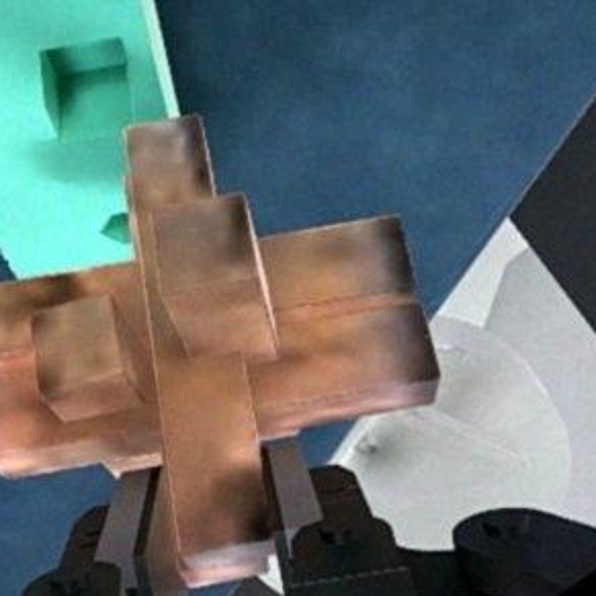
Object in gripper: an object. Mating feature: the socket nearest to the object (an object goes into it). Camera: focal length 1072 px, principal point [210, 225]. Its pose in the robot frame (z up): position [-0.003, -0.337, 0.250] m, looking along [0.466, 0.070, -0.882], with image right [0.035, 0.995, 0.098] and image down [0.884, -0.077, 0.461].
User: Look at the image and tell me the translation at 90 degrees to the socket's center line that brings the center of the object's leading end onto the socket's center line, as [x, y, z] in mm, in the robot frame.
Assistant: [-7.7, -12.4, 5.7]
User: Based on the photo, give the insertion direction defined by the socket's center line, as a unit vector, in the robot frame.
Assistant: [-0.56, -0.03, -0.83]
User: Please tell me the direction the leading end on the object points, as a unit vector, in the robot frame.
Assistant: [-0.55, -0.04, -0.84]
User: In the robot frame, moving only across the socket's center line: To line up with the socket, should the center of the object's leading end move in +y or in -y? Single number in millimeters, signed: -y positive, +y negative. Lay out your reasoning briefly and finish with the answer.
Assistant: Move right ≈ -12.2 mm, along [-0.04, 1.00, -0.01]
Move away from the camera ≈ -9.8 mm, along [0.83, 0.02, -0.56]
y: -12.2 × 1.0 + -9.8 × 0.02 = -12.4 mm
Final answer: +12.4
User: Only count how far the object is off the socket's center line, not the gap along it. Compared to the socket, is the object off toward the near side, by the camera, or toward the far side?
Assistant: Toward the far side, 9.8 mm.
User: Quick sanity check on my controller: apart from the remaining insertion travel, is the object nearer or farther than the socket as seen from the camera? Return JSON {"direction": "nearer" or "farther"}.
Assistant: {"direction": "farther"}
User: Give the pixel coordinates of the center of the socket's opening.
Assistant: [89, 94]
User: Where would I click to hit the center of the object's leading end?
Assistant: [164, 161]
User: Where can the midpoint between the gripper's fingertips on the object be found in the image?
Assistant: [222, 532]
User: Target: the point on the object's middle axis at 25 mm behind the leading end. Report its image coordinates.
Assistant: [182, 282]
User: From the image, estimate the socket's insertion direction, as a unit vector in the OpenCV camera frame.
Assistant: [-0.13, -0.87, 0.47]
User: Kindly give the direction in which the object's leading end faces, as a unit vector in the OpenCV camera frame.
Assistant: [-0.14, -0.87, 0.48]
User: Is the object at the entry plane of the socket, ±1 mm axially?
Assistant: No
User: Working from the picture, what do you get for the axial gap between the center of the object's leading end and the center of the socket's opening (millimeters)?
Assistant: 9.8 mm
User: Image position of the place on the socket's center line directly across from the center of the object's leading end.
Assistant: [93, 139]
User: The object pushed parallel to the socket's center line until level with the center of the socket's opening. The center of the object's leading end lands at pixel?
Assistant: [159, 117]
